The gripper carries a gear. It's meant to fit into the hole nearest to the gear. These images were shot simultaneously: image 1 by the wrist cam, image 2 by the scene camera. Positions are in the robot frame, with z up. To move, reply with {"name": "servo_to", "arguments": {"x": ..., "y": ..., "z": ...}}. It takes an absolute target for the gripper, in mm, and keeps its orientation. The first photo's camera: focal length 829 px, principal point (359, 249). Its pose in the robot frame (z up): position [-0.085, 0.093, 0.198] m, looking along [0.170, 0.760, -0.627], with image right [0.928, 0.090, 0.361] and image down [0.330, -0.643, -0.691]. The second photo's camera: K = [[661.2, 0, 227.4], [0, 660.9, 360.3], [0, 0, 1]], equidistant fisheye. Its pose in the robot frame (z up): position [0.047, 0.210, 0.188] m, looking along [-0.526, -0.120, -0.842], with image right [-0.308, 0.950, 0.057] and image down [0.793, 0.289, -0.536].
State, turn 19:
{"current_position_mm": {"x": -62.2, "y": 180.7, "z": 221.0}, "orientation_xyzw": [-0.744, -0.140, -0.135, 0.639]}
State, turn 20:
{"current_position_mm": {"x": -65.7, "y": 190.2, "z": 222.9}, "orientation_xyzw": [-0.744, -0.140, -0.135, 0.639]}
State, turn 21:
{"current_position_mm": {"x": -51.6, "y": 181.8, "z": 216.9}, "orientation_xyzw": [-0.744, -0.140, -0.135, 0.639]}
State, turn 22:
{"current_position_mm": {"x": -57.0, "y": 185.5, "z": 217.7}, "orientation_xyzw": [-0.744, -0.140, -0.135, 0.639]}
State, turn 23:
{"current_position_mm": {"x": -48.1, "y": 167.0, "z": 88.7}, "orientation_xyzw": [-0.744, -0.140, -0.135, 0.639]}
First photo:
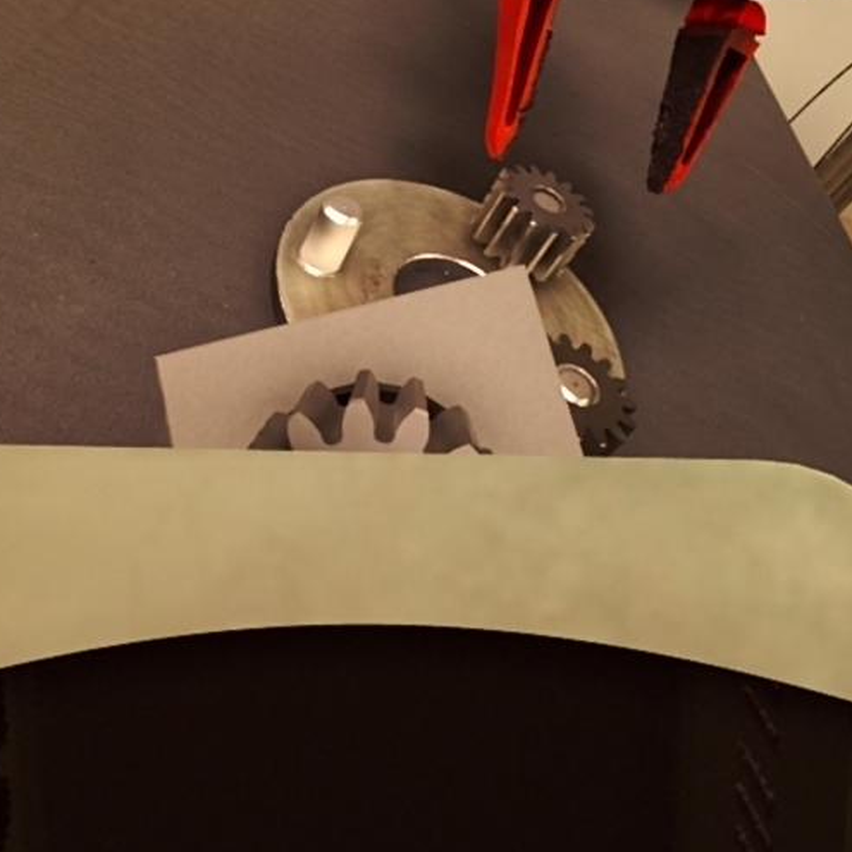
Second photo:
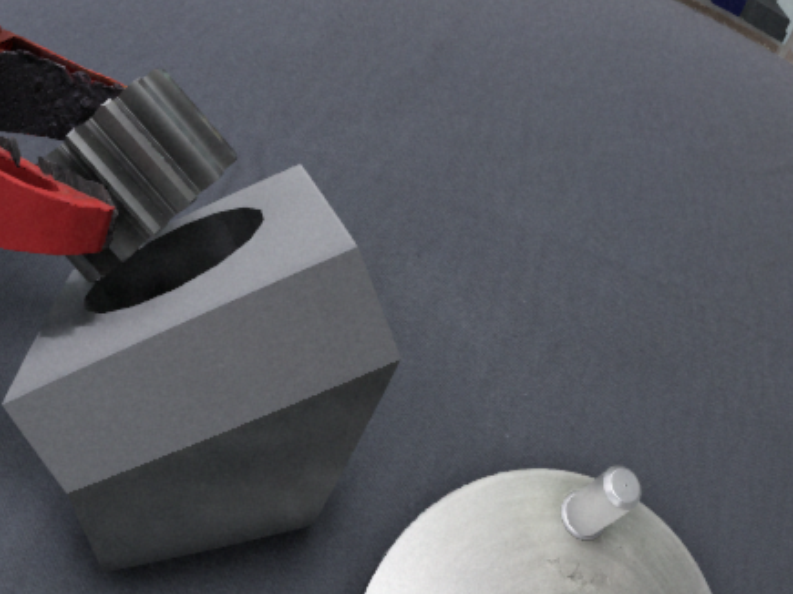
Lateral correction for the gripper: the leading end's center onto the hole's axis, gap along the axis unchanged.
{"name": "servo_to", "arguments": {"x": -47.7, "y": 164.8, "z": 87.2}}

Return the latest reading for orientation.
[-0.744, -0.140, -0.135, 0.639]
